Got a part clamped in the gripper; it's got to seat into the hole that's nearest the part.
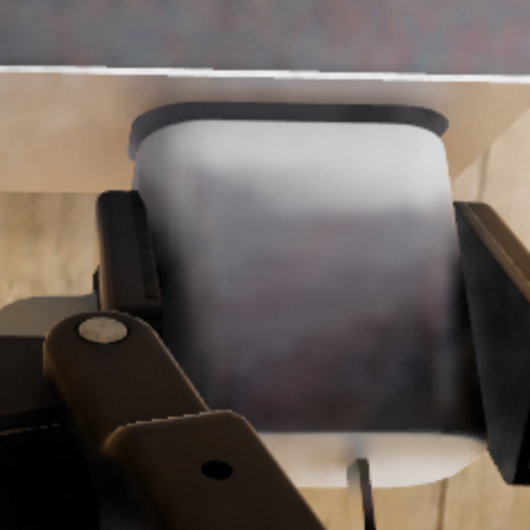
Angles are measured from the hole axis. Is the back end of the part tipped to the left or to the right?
right
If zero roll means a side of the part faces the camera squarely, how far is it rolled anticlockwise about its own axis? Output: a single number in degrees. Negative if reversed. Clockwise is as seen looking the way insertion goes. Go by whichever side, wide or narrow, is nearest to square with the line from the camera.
-13
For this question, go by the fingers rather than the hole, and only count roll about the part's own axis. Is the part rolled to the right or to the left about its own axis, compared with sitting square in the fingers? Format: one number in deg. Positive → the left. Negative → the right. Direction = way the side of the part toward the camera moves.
0
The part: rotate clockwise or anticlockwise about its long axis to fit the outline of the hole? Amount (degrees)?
1° anticlockwise
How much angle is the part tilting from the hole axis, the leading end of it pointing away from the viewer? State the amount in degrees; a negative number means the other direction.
+9
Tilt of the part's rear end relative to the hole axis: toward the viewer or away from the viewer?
Toward
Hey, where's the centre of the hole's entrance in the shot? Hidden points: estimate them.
(282, 141)
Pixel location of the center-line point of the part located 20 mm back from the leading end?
(293, 301)
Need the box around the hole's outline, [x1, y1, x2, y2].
[128, 101, 448, 175]
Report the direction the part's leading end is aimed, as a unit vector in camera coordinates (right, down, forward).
[-0.01, -0.90, 0.44]
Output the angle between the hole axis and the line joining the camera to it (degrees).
70
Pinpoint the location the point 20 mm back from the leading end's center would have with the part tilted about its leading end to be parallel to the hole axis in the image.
(288, 308)
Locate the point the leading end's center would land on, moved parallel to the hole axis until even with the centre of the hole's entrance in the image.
(281, 140)
